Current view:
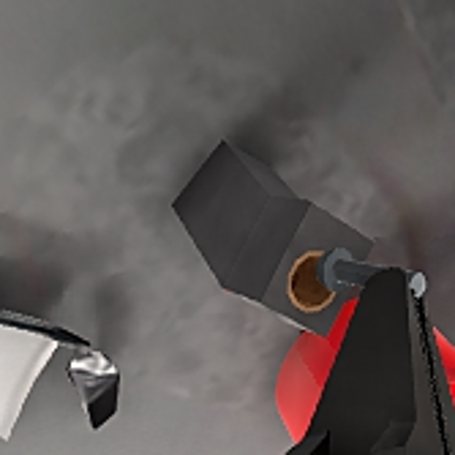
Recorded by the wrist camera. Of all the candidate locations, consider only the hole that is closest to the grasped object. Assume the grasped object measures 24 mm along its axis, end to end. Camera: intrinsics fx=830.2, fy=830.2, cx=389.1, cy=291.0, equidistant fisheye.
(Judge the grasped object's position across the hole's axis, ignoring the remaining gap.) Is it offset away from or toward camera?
Toward
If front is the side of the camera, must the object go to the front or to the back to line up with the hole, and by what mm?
To the back, 3.6 mm.
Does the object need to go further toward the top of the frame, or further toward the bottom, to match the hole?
Further toward the bottom
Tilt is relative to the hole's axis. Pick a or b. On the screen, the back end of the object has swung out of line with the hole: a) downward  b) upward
b
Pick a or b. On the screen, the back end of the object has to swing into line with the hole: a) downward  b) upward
a
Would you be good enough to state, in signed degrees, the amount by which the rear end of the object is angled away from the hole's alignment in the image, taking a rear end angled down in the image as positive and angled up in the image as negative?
-3°
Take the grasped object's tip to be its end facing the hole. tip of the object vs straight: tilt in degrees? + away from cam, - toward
-11°
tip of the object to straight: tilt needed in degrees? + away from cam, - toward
+11°
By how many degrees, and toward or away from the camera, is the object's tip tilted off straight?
11 degrees, toward the camera.
